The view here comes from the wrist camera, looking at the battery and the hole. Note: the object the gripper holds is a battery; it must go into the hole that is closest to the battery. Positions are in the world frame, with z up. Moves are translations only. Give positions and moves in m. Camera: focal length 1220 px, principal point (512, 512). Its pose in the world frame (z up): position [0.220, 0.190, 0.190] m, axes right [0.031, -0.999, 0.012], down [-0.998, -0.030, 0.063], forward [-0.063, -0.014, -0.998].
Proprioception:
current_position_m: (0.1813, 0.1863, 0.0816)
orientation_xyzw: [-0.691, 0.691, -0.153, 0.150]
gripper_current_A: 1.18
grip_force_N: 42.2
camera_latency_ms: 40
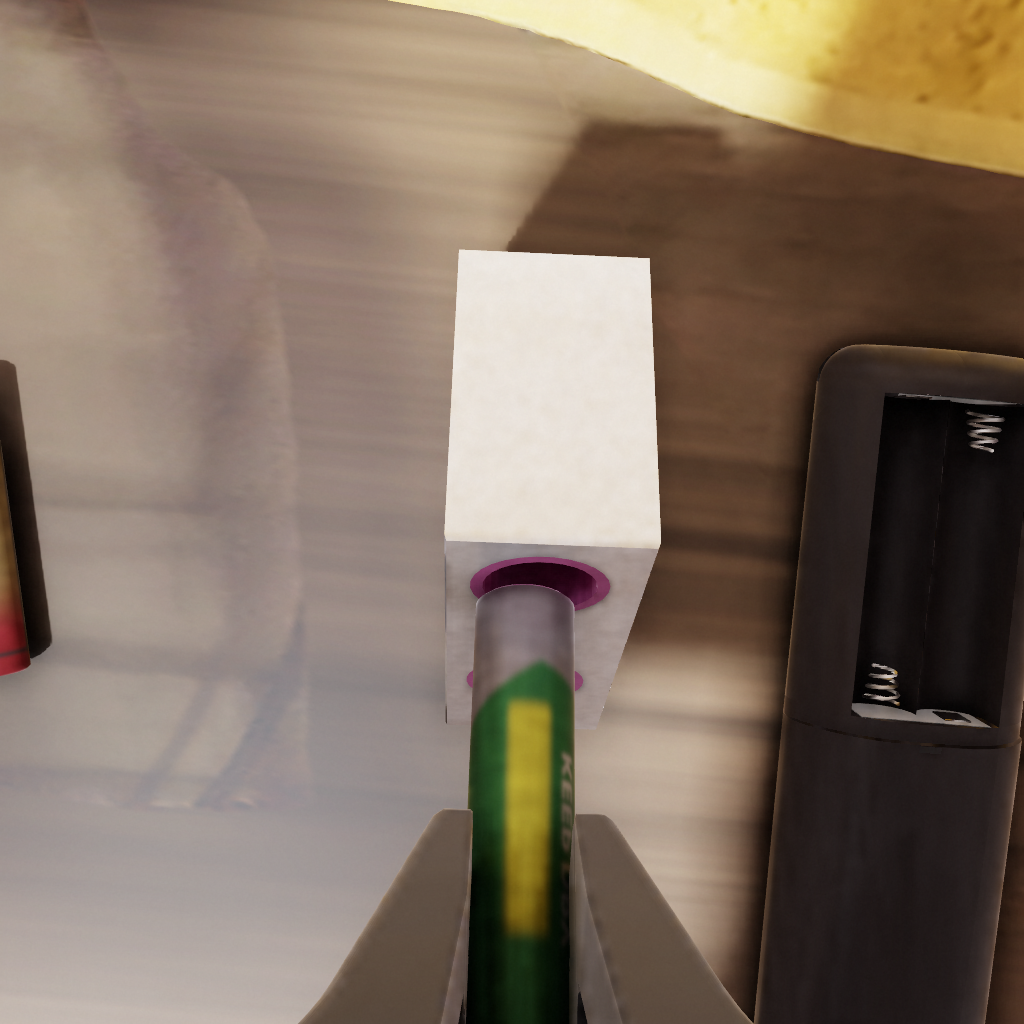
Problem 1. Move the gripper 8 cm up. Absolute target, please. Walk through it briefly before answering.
Now at (0.1813, 0.1863, 0.0816)
Move by (0.0000, 0.0000, 0.0800)
x: 0.1813 + 0.0000 = 0.1813
y: 0.1863 + 0.0000 = 0.1863
z: 0.0816 + 0.0800 = 0.1616
So: (0.1813, 0.1863, 0.1616)

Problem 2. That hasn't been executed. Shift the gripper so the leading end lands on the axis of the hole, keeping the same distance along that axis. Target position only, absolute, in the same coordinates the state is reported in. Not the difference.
(0.1825, 0.1849, 0.0836)
